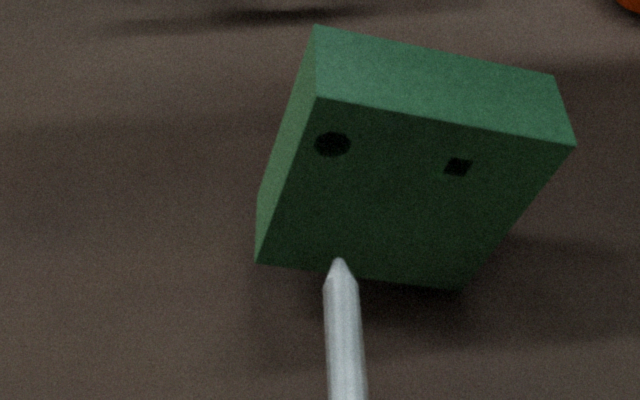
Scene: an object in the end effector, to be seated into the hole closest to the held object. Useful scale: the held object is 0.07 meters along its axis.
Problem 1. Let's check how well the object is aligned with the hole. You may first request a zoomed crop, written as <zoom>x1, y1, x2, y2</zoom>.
<zoom>140, 70, 470, 400</zoom>
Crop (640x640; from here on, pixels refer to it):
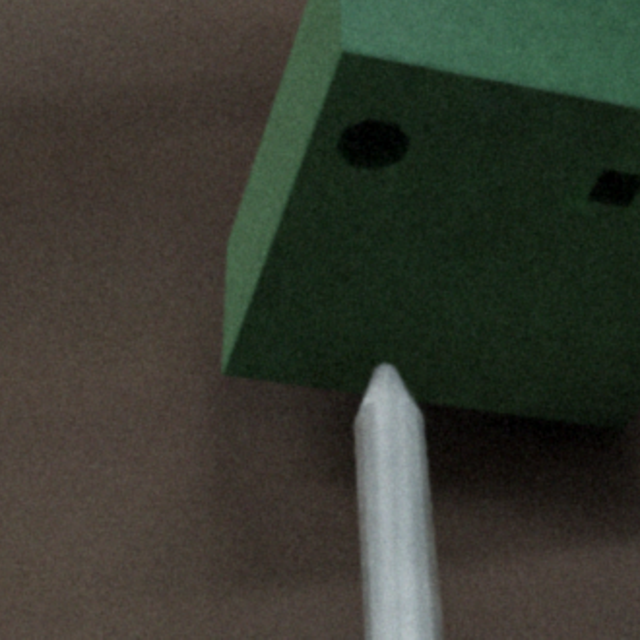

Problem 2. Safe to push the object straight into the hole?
Not yet. Swing the object's back end 4° further from the camera, pivoting on its leading end. Shift the object 3 mm nearer to the camera. Then guide it straight in.

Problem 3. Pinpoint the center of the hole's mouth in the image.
[373, 145]

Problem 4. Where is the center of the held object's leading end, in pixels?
[384, 368]

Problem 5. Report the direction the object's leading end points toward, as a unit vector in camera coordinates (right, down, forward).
[-0.04, -0.72, 0.69]

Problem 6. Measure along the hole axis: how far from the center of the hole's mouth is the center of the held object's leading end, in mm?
32 mm

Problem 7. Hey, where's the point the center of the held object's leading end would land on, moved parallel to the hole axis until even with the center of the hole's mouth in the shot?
[374, 160]
